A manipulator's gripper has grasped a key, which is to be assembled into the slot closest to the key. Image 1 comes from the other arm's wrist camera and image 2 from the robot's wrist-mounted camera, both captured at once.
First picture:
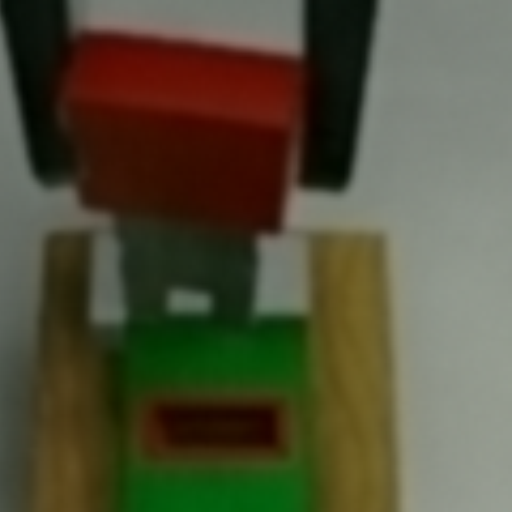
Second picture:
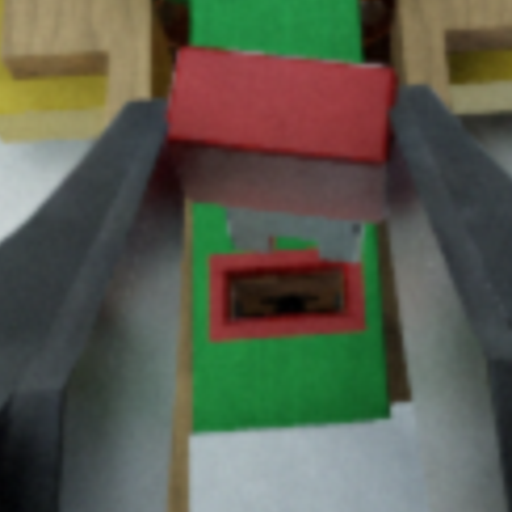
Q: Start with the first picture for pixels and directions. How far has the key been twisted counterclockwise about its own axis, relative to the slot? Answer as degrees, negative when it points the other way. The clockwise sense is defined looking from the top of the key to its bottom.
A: -10
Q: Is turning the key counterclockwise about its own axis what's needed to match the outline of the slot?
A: Yes
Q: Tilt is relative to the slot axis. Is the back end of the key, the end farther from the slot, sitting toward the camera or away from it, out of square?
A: Toward the camera
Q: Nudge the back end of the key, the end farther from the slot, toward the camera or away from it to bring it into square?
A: Away from it
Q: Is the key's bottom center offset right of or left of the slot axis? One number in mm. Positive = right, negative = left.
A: -3
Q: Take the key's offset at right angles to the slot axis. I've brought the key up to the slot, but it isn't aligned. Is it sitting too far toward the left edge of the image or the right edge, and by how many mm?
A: The left edge, 3 mm
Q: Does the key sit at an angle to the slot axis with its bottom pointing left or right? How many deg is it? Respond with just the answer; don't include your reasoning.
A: 0°
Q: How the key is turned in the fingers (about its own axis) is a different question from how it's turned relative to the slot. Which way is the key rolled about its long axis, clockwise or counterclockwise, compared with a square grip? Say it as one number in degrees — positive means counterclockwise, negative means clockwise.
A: -10
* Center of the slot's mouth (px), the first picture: [215, 427]
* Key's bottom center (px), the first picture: [191, 320]
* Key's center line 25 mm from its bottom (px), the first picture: [188, 219]
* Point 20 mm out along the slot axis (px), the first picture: [214, 365]
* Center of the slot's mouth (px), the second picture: [286, 292]
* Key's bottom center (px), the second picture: [300, 243]
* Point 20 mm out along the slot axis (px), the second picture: [281, 265]
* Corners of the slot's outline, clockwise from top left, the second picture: [226, 273], [343, 264], [346, 312], [227, 320]
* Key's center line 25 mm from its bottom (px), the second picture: [292, 185]
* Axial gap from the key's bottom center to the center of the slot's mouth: 32 mm
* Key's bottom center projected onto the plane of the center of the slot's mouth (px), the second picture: [305, 291]
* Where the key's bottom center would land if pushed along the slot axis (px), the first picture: [196, 427]
